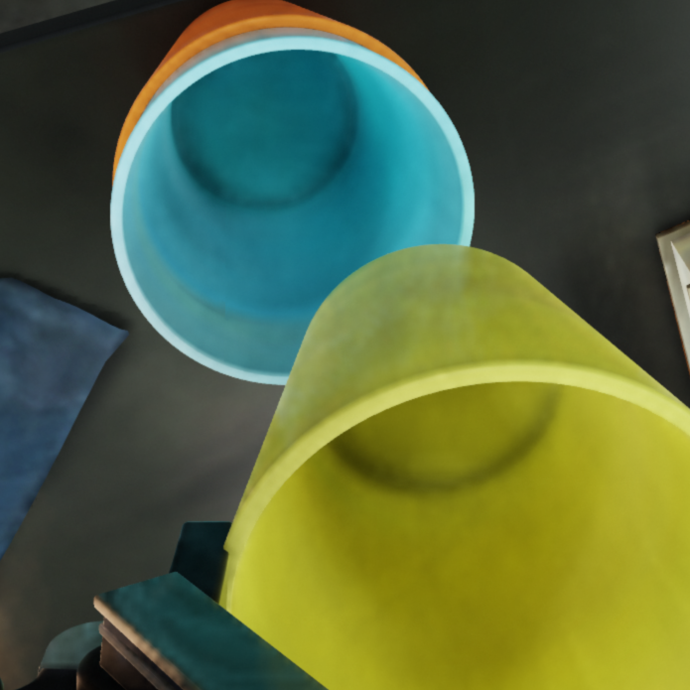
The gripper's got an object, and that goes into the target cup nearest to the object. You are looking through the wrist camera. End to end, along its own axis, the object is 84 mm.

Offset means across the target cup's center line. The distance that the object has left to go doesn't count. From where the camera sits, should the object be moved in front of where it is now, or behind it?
in front

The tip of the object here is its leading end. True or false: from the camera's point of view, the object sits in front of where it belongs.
False

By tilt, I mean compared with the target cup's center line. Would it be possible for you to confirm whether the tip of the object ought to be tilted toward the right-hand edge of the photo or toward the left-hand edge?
It ought to be tilted toward the left-hand edge.

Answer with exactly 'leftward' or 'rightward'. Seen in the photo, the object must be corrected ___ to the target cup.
leftward

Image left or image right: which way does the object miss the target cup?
Image right

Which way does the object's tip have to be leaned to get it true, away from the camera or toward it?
Toward

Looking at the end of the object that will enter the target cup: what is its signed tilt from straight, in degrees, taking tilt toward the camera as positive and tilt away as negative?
-6°
